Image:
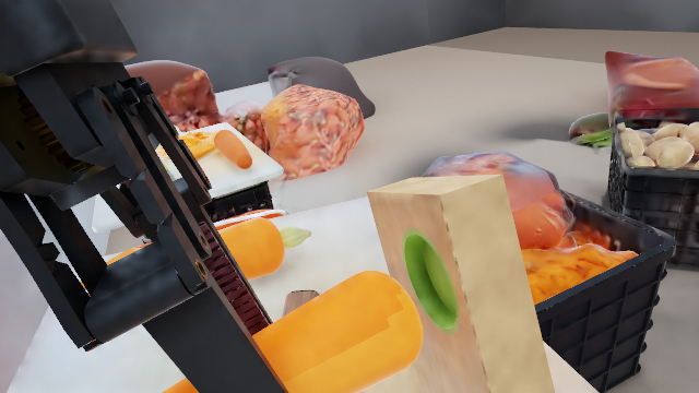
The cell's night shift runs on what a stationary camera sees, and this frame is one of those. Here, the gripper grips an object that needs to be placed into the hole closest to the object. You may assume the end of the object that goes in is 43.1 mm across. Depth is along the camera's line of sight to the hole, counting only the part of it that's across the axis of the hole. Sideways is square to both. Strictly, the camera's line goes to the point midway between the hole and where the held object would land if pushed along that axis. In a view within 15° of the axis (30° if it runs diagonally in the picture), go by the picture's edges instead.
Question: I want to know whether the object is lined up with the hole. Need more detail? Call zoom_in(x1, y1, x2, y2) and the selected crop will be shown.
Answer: zoom_in(220, 133, 480, 393)
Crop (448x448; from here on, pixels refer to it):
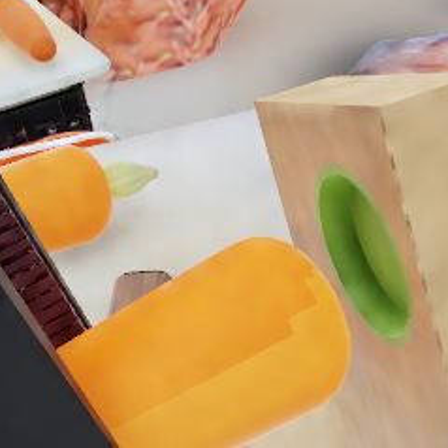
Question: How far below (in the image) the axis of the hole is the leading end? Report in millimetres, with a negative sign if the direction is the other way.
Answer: 6.7
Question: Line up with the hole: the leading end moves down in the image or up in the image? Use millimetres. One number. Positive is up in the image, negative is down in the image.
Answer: 6.7
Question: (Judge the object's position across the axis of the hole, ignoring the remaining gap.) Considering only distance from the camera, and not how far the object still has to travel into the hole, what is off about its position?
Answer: It is too far from the camera
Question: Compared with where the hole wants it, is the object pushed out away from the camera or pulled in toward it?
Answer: Pushed out
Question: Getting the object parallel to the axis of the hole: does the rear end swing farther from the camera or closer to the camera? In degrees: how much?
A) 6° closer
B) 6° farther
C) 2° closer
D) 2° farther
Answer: A
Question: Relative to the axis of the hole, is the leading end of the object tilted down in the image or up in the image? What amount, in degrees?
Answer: 6° up
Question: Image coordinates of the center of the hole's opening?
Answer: (359,254)
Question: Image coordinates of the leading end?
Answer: (329,294)
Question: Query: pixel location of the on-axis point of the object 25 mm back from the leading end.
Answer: (244,339)
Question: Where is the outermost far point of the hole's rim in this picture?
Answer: (333,265)
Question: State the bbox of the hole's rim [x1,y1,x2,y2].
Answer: [319, 173, 408, 337]
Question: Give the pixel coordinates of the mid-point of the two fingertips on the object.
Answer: (74,426)
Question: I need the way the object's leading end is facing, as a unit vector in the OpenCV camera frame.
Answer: [0.89, -0.41, 0.19]
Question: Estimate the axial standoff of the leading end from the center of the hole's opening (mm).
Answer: 10.1
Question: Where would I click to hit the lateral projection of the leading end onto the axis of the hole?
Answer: (325,267)
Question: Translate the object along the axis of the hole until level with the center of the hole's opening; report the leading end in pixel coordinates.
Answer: (362,281)
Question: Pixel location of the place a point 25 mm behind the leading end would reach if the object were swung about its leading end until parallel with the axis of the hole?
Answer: (242,329)
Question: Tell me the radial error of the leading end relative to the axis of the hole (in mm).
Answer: 8.7
